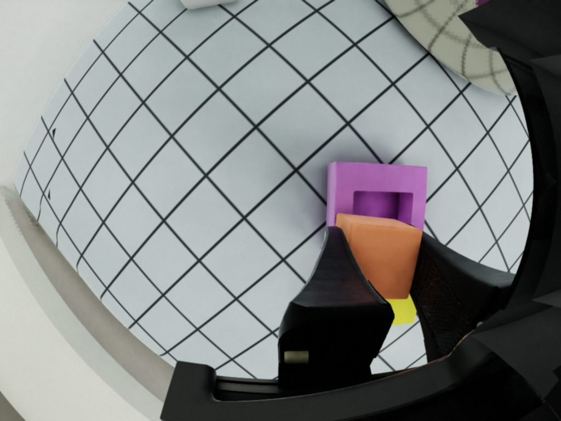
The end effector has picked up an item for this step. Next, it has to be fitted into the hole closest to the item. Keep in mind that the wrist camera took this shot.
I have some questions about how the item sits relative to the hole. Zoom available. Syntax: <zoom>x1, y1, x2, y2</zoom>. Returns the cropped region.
<zoom>250, 140, 450, 340</zoom>
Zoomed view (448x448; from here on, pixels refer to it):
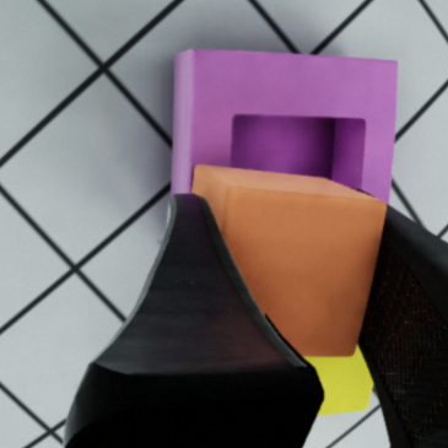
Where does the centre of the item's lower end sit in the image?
(252, 237)
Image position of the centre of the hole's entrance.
(298, 186)
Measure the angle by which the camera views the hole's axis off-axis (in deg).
22.7°
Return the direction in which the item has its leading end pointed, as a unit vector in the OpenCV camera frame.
[0.03, -0.11, 0.99]
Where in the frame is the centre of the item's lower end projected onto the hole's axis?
(299, 187)
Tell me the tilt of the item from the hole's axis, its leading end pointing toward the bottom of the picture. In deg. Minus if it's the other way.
1.4
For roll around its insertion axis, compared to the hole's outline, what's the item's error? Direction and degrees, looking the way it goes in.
Clockwise 5.2°
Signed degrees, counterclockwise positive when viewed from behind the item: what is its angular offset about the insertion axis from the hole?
-5.2
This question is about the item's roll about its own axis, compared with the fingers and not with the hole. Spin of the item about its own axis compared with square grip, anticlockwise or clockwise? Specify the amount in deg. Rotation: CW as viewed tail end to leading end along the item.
Clockwise, 6.1°
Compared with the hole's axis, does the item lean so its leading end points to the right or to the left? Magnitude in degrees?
Left, 0.8°
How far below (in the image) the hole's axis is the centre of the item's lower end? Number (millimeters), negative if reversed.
12.6
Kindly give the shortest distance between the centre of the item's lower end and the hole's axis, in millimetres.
17.0 mm
